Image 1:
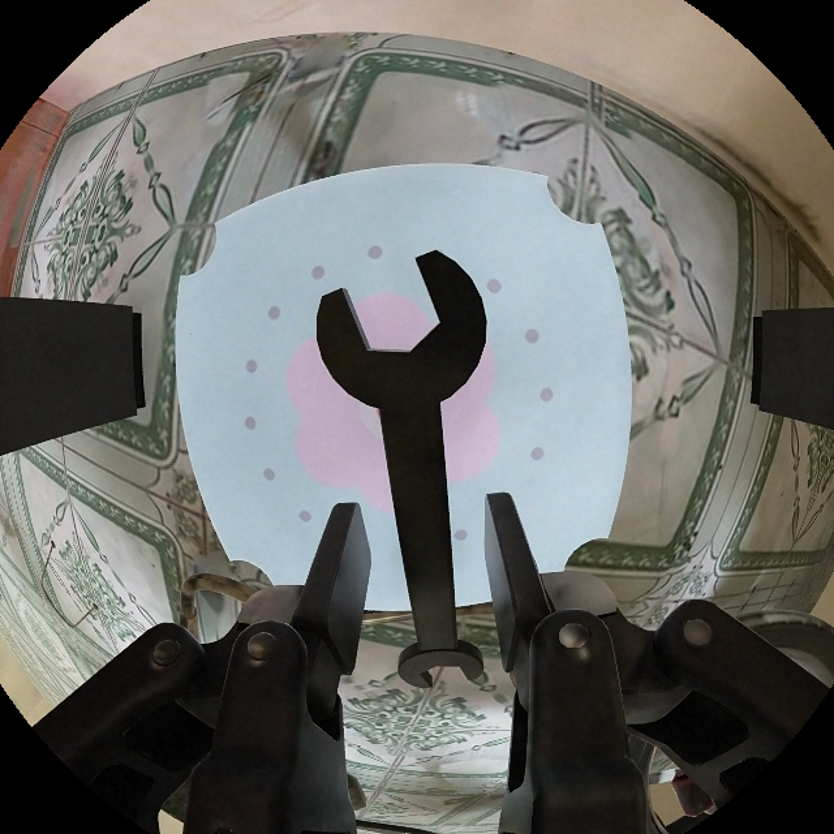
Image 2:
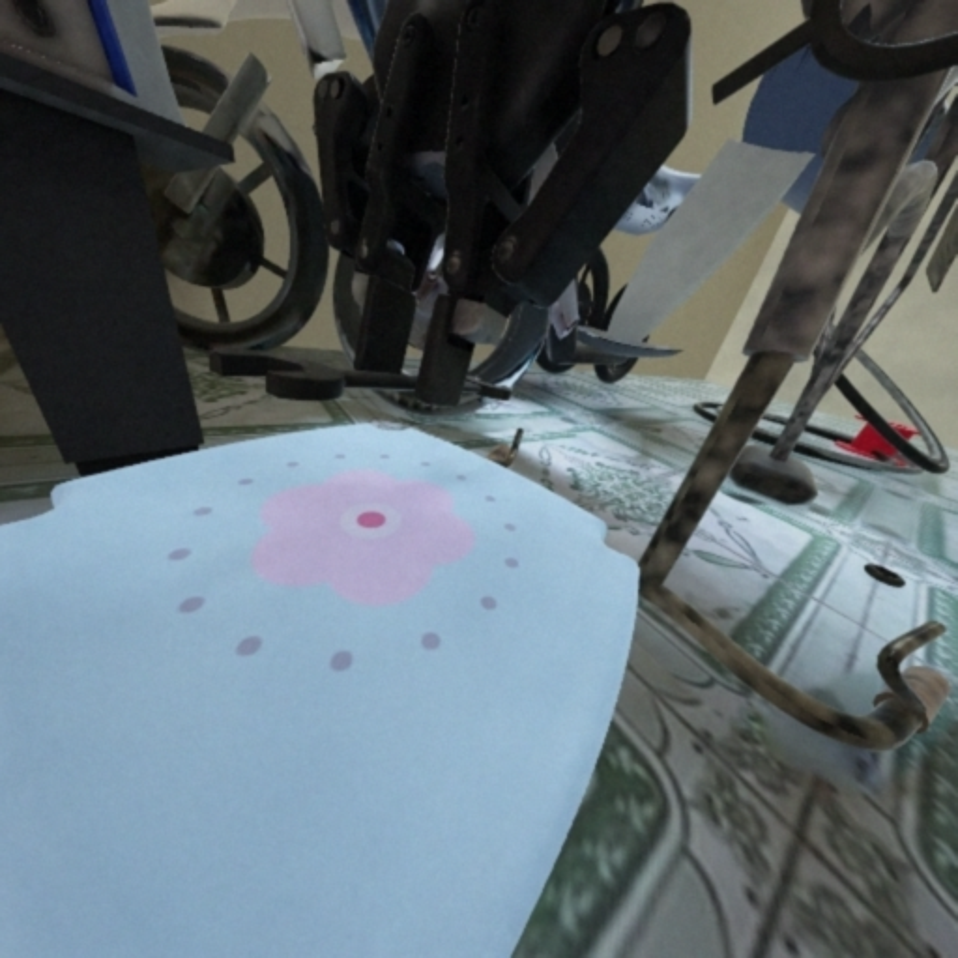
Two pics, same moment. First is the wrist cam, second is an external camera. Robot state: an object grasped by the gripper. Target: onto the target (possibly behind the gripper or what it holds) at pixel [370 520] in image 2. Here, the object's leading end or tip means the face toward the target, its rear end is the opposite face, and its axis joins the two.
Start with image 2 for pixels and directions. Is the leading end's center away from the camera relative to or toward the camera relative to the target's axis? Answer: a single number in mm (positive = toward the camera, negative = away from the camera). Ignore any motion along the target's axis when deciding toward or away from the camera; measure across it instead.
-29
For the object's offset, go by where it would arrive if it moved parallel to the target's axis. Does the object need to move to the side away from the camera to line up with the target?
No
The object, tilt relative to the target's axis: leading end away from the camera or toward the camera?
Toward
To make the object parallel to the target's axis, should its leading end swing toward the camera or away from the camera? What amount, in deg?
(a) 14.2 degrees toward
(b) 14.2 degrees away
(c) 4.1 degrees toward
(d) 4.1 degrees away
d
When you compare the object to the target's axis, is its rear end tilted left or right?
Right
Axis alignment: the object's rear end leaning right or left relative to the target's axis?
Right
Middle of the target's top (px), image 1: (391, 408)
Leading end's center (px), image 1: (430, 545)
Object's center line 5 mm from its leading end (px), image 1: (430, 557)
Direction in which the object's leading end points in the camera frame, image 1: [0.03, -0.29, 0.96]
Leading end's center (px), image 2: (412, 389)
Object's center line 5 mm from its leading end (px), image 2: (414, 377)
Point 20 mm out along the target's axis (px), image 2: (372, 478)
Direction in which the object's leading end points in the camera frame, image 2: [-0.25, 0.89, 0.38]
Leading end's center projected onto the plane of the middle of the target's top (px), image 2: (404, 486)
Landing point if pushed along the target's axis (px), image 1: (429, 479)
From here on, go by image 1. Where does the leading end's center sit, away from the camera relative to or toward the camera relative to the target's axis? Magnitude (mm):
25 mm away
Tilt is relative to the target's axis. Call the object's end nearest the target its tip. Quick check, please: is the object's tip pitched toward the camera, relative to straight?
Yes
